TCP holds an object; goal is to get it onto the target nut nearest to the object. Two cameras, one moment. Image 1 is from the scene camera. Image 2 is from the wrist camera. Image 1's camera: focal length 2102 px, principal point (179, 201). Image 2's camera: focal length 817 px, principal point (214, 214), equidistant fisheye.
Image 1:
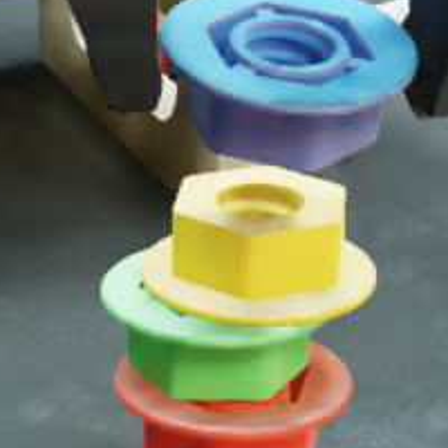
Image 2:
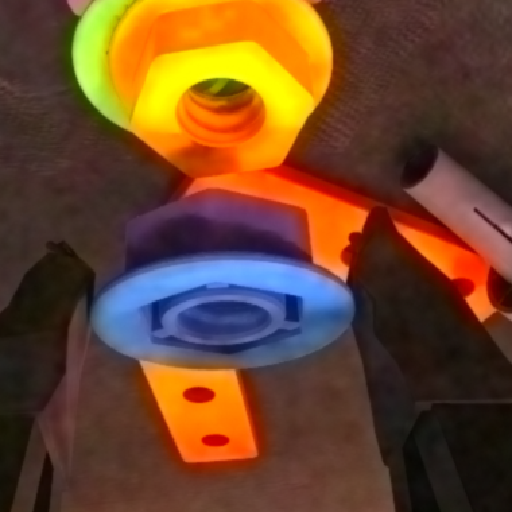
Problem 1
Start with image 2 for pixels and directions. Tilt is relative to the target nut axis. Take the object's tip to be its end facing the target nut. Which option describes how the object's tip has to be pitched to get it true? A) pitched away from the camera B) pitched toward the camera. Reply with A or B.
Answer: A
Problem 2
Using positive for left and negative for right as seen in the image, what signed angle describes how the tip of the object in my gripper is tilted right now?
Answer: 2°
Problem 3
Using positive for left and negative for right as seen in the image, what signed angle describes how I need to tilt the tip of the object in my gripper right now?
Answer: -2°
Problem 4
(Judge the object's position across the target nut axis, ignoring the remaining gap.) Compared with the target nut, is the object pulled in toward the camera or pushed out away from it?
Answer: Pushed out
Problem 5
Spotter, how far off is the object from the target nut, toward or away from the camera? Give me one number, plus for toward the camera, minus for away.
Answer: -9.6 mm
